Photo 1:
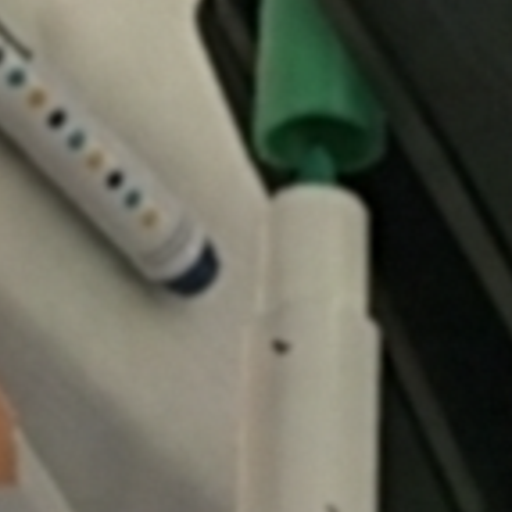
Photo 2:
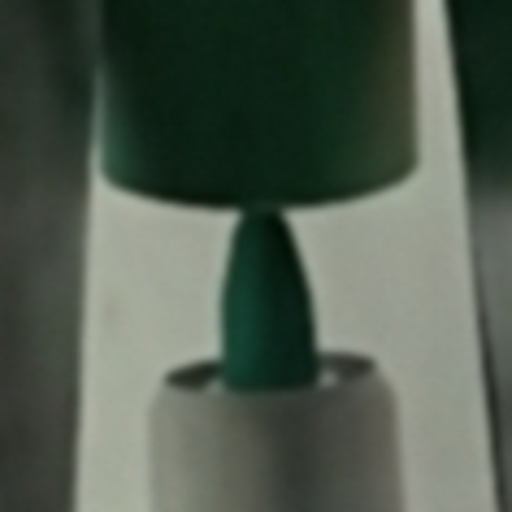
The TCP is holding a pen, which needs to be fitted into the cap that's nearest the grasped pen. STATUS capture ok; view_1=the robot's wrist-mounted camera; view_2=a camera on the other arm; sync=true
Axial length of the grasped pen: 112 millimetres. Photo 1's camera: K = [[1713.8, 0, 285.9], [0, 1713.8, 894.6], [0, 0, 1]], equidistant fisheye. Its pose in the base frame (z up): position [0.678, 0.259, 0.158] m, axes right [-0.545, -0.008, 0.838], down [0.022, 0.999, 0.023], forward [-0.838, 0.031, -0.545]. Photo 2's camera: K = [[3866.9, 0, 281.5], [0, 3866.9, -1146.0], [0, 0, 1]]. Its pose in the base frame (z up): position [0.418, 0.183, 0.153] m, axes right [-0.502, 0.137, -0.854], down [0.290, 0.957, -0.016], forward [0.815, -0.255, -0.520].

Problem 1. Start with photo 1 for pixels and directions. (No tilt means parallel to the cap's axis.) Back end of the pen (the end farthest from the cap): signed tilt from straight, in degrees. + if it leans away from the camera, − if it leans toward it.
3°
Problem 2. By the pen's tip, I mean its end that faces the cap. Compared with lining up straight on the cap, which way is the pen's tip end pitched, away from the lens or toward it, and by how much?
Toward the lens, 3°
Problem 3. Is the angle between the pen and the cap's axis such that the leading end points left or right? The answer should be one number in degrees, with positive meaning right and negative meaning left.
-1
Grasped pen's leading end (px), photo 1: [316, 148]
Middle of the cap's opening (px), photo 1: [318, 143]
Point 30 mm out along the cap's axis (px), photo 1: [306, 433]
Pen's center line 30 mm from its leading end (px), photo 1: [308, 446]
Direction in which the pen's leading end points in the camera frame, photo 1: [0.03, -1.00, 0.06]
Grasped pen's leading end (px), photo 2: [260, 199]
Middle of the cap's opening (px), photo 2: [259, 182]
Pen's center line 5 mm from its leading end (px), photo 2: [268, 340]
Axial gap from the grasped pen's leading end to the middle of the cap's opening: 0.7 mm
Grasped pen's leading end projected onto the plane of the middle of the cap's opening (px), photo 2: [260, 181]
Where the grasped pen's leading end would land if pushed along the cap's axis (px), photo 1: [317, 142]
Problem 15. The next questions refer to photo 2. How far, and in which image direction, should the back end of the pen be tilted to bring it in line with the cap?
3° to the left
